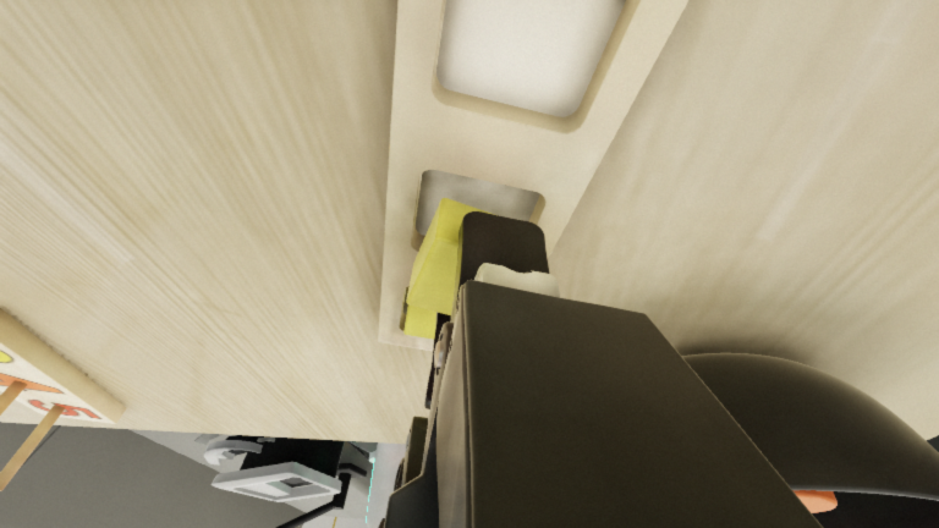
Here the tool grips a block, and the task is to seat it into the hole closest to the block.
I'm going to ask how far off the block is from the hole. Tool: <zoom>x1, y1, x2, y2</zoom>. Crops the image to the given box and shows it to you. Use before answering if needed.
<zoom>350, 190, 580, 420</zoom>
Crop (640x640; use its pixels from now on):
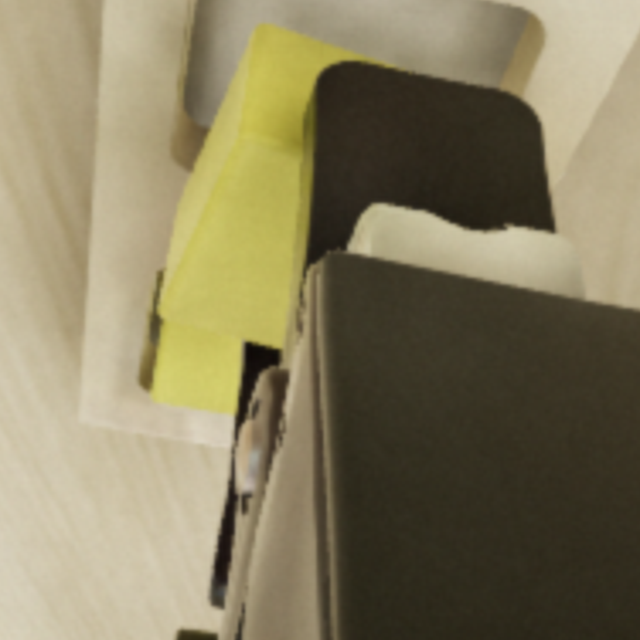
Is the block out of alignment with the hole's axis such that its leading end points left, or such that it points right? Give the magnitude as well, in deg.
Left, 1.3°
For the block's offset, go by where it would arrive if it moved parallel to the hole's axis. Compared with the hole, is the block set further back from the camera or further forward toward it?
Further back
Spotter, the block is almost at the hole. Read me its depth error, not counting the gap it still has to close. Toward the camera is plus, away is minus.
-7.5 mm
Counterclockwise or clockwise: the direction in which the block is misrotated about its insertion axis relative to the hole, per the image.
clockwise
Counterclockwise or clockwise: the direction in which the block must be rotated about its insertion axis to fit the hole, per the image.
counterclockwise
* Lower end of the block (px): (342, 157)
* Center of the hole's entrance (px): (345, 100)
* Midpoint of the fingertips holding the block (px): (375, 215)
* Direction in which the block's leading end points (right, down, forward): [0.05, -0.74, 0.68]
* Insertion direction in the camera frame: [0.07, -0.74, 0.67]
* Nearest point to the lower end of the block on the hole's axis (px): (344, 109)
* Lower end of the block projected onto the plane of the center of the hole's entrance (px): (343, 148)
